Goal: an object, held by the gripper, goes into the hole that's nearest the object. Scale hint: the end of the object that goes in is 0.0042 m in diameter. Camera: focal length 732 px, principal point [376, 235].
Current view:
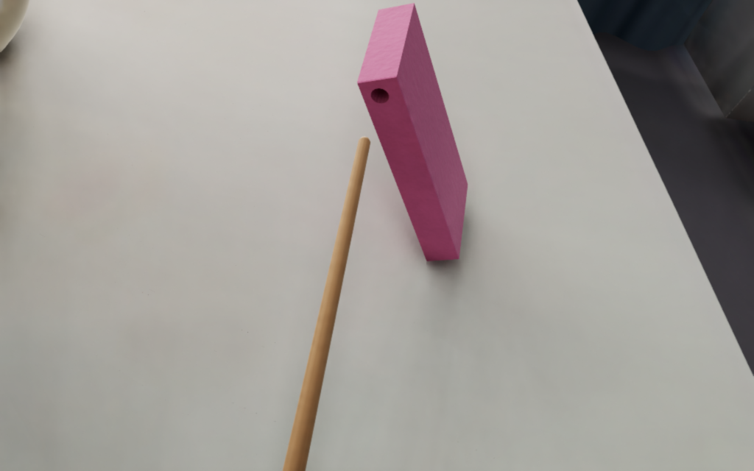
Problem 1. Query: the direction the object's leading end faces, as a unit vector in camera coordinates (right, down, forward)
[0.16, -0.87, 0.47]
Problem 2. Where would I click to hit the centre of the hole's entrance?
[379, 95]
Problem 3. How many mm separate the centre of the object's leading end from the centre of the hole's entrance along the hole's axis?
16.8 mm
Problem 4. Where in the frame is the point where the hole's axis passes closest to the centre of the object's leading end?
[371, 130]
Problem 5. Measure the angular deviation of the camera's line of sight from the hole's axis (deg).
39
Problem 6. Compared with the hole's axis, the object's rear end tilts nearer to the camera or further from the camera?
further
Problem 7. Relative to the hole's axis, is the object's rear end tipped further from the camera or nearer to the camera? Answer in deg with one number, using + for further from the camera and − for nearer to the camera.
12
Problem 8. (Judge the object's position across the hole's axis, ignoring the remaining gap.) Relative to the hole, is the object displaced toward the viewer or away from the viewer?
Away from the viewer
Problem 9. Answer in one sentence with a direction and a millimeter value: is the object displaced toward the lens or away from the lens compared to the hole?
It is displaced 3.8 mm away from the lens.
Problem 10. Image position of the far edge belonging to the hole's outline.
[378, 102]
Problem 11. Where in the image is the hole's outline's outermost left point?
[370, 93]
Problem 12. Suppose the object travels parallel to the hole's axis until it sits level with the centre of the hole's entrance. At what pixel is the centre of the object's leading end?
[374, 103]
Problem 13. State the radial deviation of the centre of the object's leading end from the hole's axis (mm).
4.0
